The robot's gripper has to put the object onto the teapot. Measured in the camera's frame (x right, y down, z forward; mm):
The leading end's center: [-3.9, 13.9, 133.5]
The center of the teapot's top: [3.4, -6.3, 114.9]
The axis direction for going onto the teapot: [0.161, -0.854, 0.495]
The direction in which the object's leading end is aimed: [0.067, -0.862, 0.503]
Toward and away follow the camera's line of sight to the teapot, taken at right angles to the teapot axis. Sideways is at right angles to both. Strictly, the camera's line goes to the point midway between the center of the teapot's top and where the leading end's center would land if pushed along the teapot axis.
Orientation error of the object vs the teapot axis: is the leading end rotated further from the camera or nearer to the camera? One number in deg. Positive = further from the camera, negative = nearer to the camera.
1

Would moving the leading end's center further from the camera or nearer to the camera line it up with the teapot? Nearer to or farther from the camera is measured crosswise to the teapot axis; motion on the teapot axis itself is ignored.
nearer

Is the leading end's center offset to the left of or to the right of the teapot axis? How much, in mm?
3.6 mm left

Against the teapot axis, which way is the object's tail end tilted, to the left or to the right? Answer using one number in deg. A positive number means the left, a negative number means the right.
-5
